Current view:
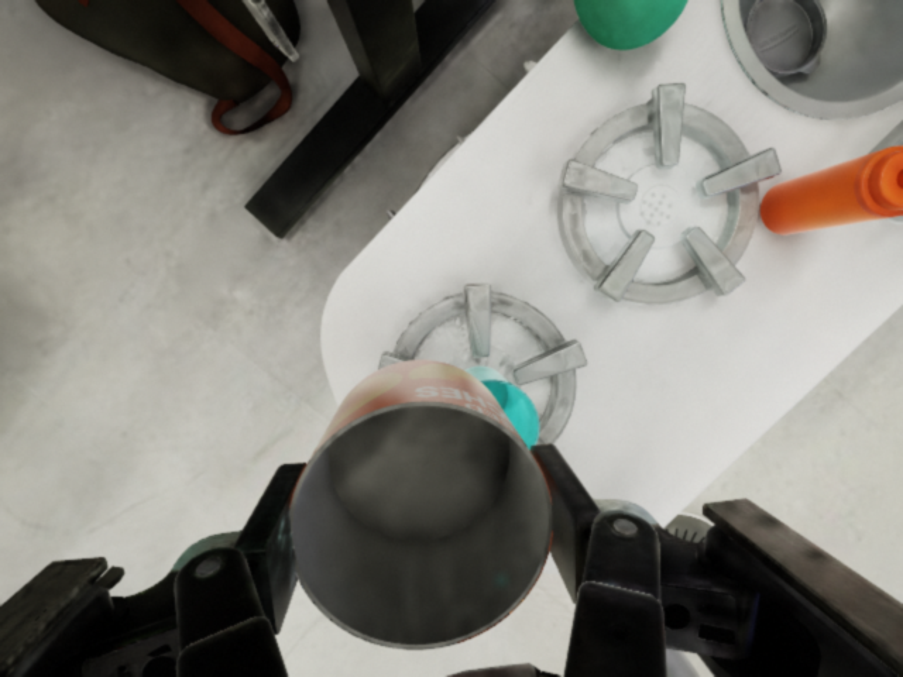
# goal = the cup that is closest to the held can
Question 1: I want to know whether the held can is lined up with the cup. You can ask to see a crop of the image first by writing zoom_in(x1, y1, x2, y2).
zoom_in(260, 240, 610, 590)
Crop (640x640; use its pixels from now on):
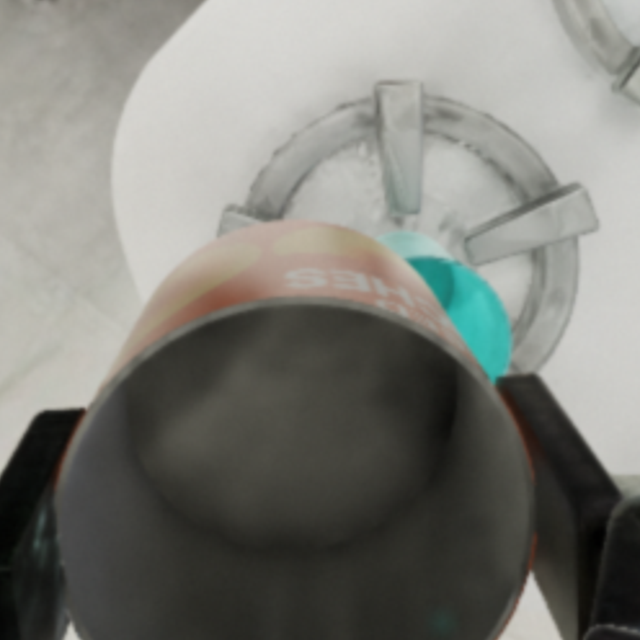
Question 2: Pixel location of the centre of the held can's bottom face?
x=293, y=379
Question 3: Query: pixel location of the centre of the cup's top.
x=423, y=344
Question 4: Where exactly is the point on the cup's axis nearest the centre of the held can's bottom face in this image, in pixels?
x=453, y=437
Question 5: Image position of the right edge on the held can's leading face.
x=454, y=357
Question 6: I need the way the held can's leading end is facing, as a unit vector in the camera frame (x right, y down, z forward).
[-0.08, -0.14, 0.99]
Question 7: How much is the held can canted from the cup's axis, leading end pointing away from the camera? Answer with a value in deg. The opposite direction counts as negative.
-1.4
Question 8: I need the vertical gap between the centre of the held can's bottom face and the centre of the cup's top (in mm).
59.1
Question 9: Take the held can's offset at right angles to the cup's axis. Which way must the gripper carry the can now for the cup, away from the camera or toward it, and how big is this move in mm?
Away from the camera, 15.8 mm.
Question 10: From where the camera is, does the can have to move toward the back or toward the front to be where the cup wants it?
back
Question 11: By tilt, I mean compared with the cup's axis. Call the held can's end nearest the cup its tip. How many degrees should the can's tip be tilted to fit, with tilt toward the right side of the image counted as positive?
3.5°
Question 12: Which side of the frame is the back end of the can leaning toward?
Right
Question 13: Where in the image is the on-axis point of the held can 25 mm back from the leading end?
x=295, y=434
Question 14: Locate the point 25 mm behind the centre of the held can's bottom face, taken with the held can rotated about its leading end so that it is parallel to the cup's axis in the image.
x=286, y=432
